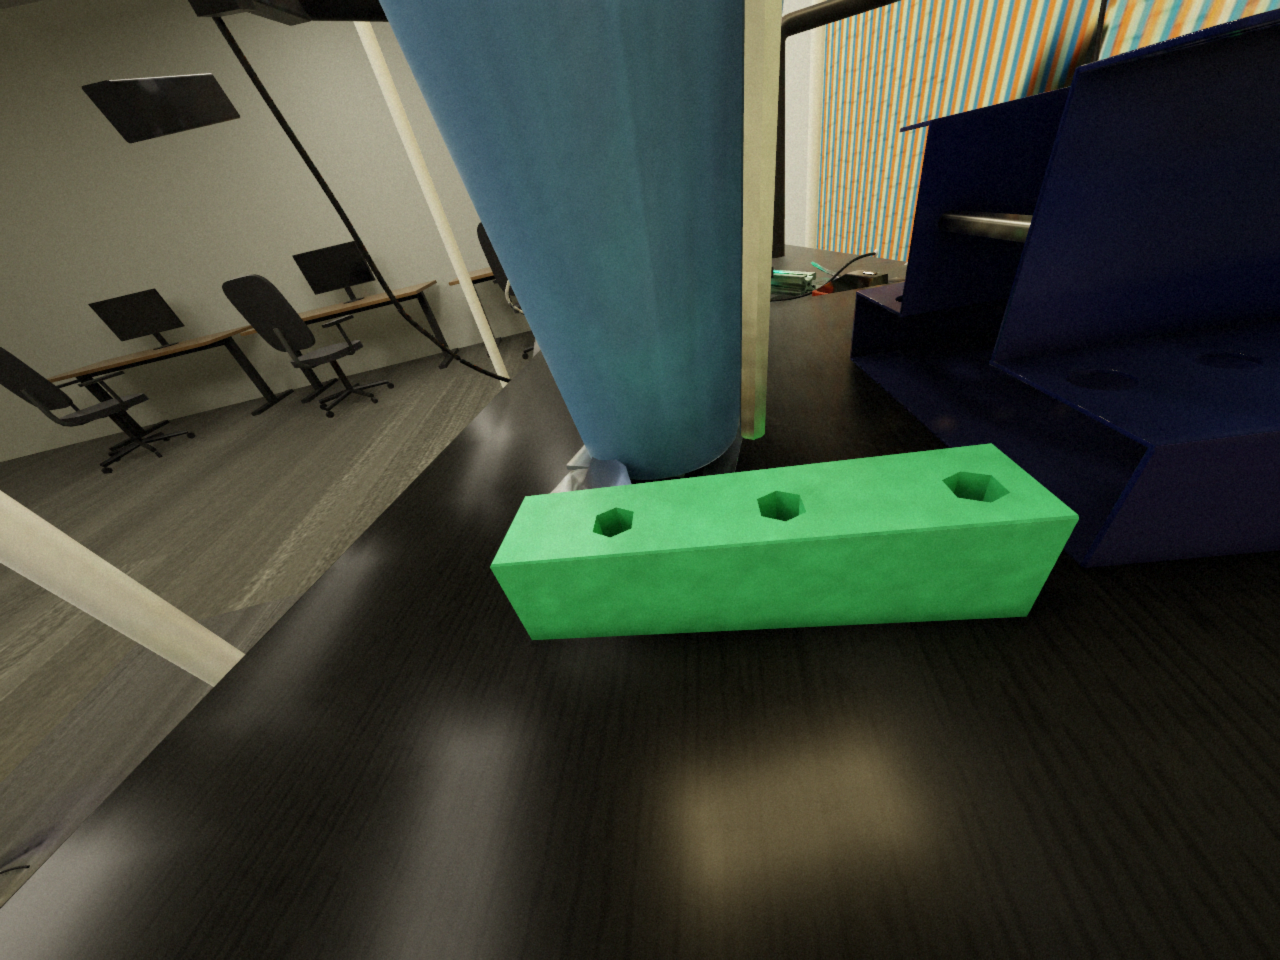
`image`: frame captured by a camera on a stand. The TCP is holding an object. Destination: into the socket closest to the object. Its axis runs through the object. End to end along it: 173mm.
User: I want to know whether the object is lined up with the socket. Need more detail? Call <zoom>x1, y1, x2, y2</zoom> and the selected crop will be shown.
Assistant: <zoom>590, 250, 920, 580</zoom>
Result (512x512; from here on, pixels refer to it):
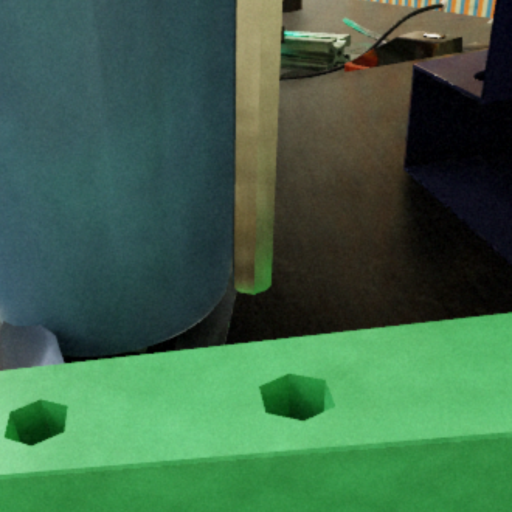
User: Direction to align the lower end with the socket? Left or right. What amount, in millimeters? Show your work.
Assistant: Lower end at (250, 288), socket at (296, 396)
Gap along the axis ≈ 14.3 mm
Pushed straight in, it lands at (255, 387)
Its miss has a component of 40.1 px left
Scale that way ≈ 8.48 px/mm
Offset = 40.1 / 8.48 = 4.7 mm
Answer: Right, 4.7 mm
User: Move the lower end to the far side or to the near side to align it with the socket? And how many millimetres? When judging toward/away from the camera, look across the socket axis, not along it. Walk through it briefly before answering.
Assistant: Lower end at (250, 288), socket at (296, 396)
Gap along the axis ≈ 14.3 mm
Pushed straight in, it lands at (255, 387)
Its miss has a component of 9.1 px to the far side
Scale that way ≈ 5.13 px/mm
Offset = 9.1 / 5.13 = 1.8 mm
Answer: Near side, 1.8 mm
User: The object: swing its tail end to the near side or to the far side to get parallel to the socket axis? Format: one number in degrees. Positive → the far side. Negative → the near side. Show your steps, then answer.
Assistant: Lower end at (250, 288)
20 mm back along its center line: (256, 102)
If it were straight, that would be at (242, 107)
The difference has a component of 3.1 px to the far side
At about 2.97 px/mm, that's 3.1 / 2.97 = 1.0 mm
Its tail end leans asin(1.0 / 20) = 3° that way, so its lower end points to the near side
Answer: -3
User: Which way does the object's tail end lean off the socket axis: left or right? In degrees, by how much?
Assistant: Right, 4°
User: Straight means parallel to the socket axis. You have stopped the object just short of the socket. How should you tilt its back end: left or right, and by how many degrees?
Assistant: Left, 4°
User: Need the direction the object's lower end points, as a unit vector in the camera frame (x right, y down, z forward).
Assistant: [0.12, 0.84, 0.54]
